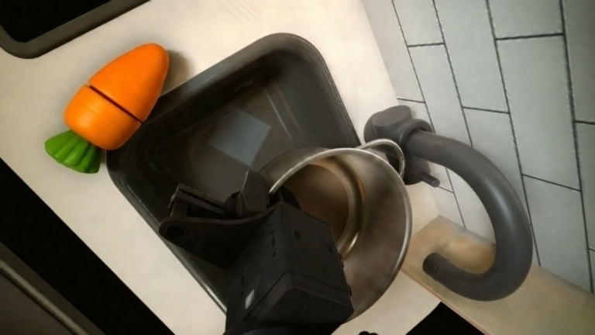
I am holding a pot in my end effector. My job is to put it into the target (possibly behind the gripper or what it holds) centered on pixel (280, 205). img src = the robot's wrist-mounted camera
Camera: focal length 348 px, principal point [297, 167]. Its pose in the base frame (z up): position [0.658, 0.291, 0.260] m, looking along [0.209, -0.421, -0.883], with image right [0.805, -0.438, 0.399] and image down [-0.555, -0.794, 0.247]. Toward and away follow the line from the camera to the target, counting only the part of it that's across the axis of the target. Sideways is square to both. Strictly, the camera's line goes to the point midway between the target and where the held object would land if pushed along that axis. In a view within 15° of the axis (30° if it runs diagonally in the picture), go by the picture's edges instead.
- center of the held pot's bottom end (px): [302, 216]
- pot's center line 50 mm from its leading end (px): [336, 241]
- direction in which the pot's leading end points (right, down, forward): [-0.42, -0.20, 0.89]
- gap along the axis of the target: 27.1 mm
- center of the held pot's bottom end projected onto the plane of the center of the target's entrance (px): [289, 204]
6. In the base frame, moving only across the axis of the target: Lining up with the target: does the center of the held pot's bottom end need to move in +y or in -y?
+y
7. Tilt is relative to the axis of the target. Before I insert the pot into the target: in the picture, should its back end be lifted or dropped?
Dropped
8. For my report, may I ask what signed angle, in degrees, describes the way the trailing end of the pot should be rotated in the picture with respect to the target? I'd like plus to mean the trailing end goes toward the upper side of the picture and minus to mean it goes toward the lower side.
-3°
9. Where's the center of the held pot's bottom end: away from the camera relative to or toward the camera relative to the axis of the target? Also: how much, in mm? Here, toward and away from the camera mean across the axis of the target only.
away, 5.8 mm
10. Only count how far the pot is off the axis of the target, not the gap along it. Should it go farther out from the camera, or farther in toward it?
Farther in toward the camera, 5.8 mm.
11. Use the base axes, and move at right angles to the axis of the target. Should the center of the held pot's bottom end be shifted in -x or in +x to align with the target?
-x
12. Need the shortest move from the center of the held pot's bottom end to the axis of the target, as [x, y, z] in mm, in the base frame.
[-6.8, 4.3, 0.0]
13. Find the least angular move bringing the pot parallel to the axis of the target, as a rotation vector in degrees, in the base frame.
[2, -3, 0]
